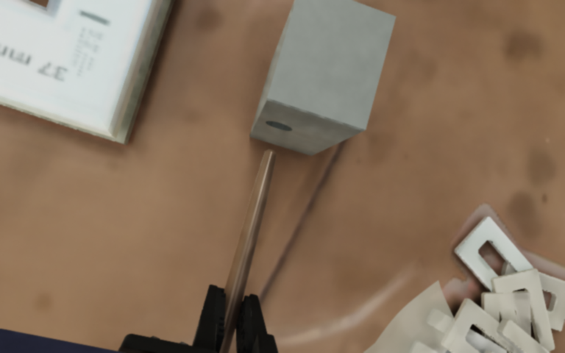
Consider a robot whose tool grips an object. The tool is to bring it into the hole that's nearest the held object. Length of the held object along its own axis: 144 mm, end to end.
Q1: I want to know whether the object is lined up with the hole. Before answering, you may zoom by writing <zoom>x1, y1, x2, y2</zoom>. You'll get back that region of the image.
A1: <zoom>200, 90, 330, 220</zoom>
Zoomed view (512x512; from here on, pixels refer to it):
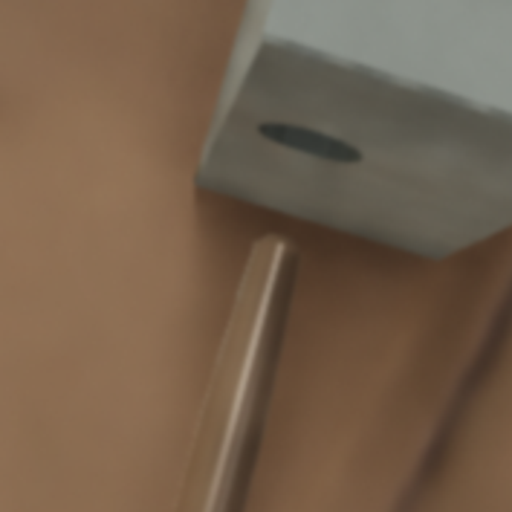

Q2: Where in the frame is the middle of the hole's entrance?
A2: (311, 143)

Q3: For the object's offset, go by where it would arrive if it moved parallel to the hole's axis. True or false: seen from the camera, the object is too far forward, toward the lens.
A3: True

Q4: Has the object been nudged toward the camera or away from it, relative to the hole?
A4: Toward it

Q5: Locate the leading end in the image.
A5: (281, 237)

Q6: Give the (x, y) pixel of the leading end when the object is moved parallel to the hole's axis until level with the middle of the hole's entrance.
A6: (311, 134)

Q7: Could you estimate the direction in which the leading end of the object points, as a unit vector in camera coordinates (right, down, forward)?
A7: [0.25, -0.96, 0.09]

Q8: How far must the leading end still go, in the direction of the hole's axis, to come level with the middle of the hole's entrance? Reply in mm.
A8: 12 mm
